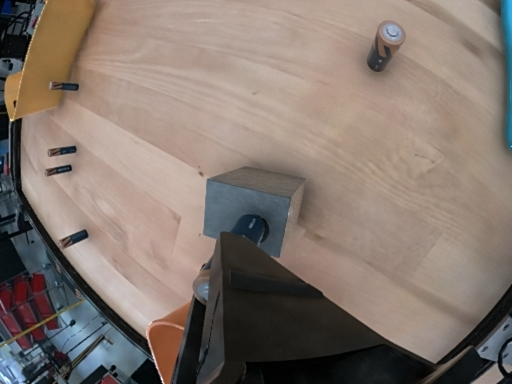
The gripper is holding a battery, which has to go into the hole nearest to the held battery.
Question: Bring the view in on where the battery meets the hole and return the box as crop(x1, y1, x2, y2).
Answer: crop(210, 170, 310, 270)
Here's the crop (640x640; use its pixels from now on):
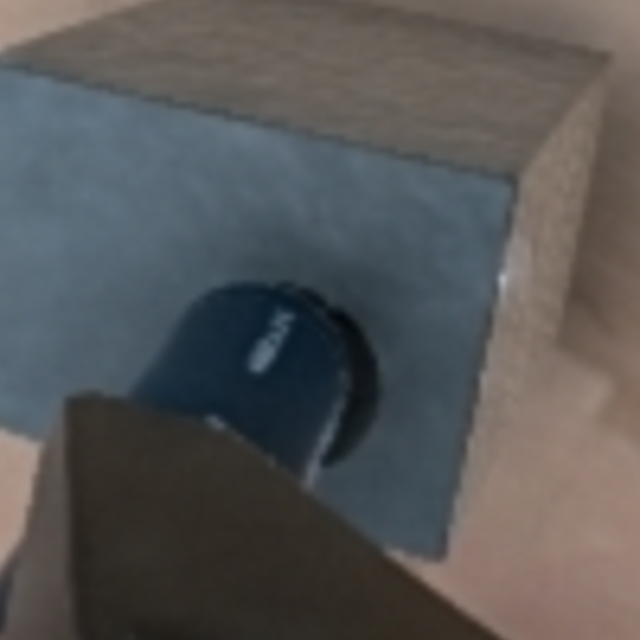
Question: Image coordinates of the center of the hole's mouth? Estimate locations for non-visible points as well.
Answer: (283, 379)
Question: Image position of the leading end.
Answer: (260, 364)
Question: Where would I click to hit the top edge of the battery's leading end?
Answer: (257, 278)
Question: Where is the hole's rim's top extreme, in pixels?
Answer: (282, 283)
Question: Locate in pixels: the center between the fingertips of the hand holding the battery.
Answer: (92, 543)
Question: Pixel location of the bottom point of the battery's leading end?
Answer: (262, 445)
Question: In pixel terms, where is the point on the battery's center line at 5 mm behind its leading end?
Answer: (243, 394)
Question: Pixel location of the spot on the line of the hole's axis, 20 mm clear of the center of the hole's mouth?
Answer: (182, 487)
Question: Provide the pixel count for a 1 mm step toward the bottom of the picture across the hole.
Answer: 11.7
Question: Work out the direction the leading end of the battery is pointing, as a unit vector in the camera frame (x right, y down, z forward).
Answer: [0.23, -0.30, 0.93]
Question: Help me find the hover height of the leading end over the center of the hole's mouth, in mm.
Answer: 3.6 mm
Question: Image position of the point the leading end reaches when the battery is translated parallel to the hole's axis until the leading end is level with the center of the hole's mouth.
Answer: (276, 347)
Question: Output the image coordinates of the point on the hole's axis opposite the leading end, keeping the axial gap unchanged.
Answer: (267, 396)
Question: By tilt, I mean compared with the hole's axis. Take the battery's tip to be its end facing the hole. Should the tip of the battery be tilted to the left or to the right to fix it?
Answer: The tip should be tilted to the right.
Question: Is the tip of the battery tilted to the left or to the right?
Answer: The tip is tilted to the left.
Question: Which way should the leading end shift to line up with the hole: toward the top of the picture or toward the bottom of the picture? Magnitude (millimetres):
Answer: Down, 2.6 mm
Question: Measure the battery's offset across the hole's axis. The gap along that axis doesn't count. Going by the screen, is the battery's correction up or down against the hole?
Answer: The correction is down on the screen.
